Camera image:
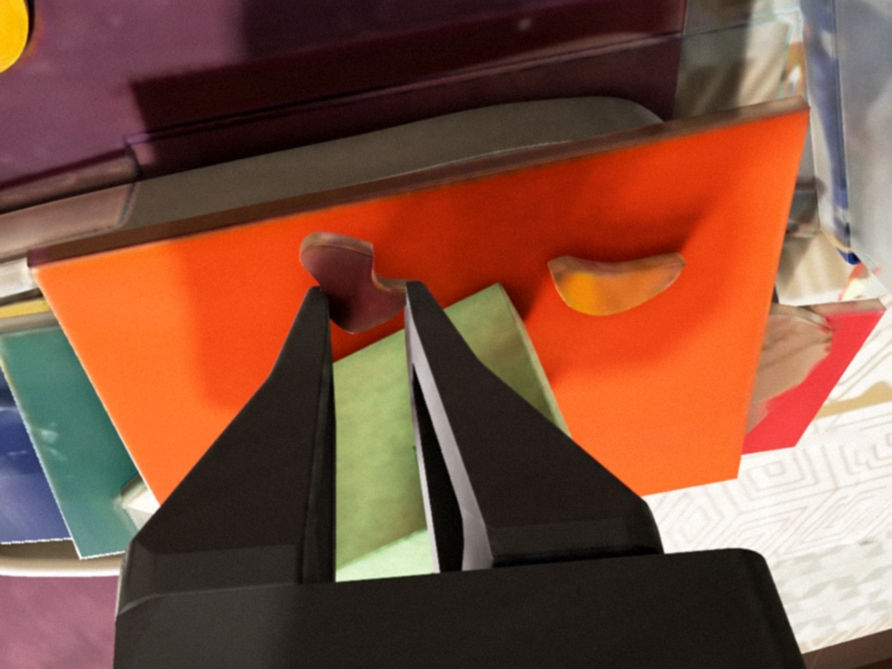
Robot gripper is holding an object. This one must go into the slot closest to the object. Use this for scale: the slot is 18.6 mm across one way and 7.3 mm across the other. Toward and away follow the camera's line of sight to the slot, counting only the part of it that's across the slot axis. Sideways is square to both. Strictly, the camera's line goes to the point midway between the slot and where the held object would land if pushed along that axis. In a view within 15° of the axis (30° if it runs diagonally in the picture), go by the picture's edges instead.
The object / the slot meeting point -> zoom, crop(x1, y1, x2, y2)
crop(100, 130, 530, 560)
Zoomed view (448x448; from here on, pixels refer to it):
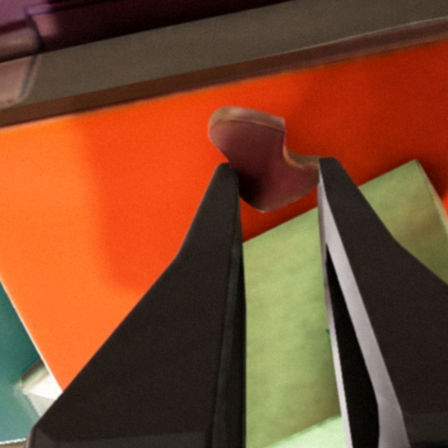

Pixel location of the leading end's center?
[295, 194]

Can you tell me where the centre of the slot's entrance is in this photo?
[373, 325]

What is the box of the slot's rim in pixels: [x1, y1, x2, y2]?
[324, 289, 423, 362]

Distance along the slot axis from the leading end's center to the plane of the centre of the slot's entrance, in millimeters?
29 mm

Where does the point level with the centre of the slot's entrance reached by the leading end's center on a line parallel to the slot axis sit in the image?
[359, 278]

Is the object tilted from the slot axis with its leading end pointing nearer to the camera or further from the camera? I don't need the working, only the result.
nearer

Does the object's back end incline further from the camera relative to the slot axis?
yes

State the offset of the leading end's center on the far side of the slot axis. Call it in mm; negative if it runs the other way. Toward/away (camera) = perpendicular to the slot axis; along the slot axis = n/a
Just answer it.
11

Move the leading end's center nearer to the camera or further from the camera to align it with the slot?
nearer

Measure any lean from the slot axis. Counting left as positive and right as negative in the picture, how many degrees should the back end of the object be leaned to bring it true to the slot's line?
-3°

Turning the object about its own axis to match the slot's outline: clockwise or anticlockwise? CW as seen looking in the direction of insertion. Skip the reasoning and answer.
anticlockwise

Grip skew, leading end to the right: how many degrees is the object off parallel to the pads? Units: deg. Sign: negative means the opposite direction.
31

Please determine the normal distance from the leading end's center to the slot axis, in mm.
11 mm
